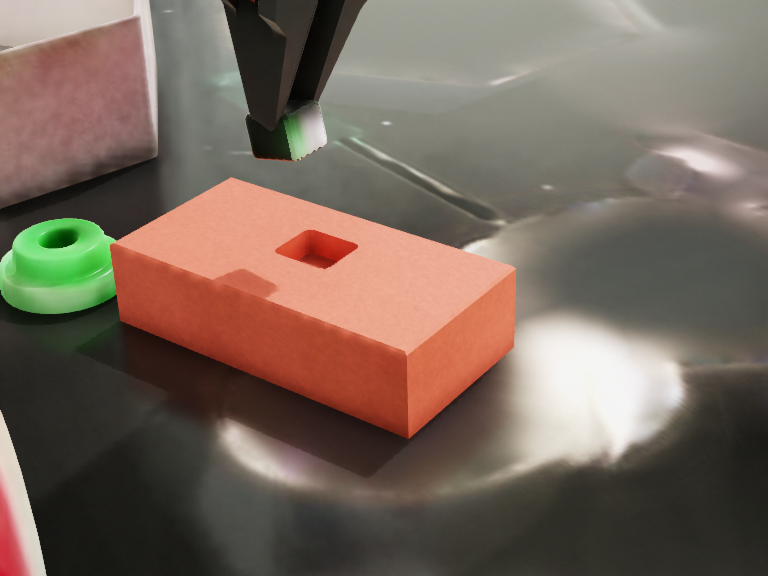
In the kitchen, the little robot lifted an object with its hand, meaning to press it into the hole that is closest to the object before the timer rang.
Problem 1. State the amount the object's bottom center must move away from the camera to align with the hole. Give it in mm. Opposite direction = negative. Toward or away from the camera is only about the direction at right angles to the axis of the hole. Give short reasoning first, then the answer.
Bottom at [291, 153], hole at [316, 248]
Gap along the axis ≈ 25.5 mm
Pushed straight in, it lands at [298, 252]
Its miss has a component of 2.5 px toward the camera
Scale that way ≈ 2.05 px/mm
Offset = 2.5 / 2.05 = 1.2 mm
=> 1.2
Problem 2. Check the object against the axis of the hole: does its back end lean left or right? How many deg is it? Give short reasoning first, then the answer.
Bottom at [291, 153]
10 mm back along its center line: [281, 110]
If it were straight, that would be at [288, 111]
The difference has a component of 6.6 px left
At about 4.51 px/mm, that's 6.6 / 4.51 = 1.5 mm
Its back end leans asin(1.5 / 10) = 9° that way, so its bottom points right
=> Left, 9°
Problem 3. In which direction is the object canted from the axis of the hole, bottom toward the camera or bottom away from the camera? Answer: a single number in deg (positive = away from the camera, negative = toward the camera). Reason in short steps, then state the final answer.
Bottom at [291, 153]
10 mm back along its center line: [281, 110]
If it were straight, that would be at [288, 111]
The difference has a component of 2.4 px away from the camera
At about 1.77 px/mm, that's 2.4 / 1.77 = 1.4 mm
Its back end leans asin(1.4 / 10) = 8° that way, so its bottom points toward the camera
=> -8
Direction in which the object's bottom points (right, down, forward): [0.18, 0.90, 0.39]
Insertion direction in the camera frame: [0.03, 0.86, 0.51]
